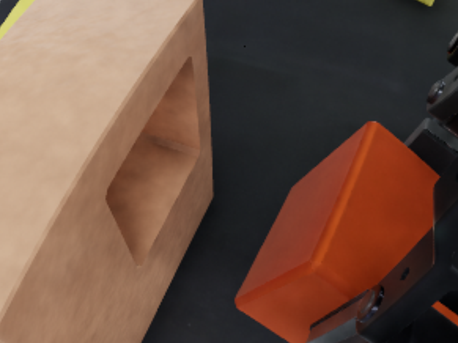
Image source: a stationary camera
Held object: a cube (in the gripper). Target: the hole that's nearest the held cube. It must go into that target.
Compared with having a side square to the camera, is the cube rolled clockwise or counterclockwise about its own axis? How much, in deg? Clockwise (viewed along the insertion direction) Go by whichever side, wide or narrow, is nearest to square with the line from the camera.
34° clockwise

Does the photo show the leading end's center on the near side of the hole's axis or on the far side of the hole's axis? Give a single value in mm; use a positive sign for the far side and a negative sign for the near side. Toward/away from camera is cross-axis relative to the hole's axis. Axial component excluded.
-1.7

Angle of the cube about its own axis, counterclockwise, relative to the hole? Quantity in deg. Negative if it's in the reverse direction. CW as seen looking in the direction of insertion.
-3

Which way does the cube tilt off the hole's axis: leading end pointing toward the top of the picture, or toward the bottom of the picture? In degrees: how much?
12° up

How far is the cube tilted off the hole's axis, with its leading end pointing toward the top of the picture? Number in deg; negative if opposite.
12

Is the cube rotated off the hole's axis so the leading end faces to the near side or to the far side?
near side

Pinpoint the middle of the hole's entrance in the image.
[163, 168]

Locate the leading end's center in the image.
[298, 215]

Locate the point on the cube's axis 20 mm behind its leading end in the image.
[354, 256]

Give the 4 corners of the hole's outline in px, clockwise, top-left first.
[191, 52], [200, 153], [138, 271], [103, 195]

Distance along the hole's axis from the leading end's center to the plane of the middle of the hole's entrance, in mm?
41.3 mm

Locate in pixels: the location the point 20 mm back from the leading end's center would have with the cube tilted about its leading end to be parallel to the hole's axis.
[365, 245]

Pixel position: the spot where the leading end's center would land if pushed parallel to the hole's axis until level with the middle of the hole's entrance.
[162, 163]

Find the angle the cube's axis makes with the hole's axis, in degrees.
19
